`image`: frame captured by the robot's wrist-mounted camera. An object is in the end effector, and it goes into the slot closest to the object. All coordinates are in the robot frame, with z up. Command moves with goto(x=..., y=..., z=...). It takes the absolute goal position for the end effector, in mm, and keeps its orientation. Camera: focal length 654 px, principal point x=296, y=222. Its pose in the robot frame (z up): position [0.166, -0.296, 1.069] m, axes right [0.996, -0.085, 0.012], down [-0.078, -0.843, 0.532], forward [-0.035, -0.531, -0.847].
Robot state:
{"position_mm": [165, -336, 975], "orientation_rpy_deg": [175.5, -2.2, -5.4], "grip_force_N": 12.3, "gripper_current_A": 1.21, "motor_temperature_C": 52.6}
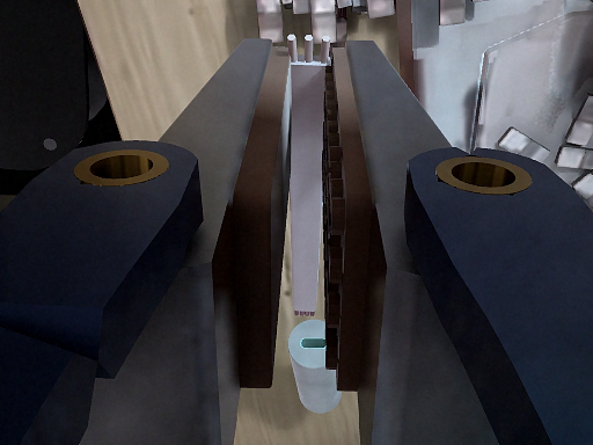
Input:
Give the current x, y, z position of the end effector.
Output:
[165, -336, 975]
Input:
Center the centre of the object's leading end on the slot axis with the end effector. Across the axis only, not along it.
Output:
goto(x=167, y=-337, z=977)
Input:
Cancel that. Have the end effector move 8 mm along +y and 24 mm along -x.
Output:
goto(x=141, y=-328, z=975)
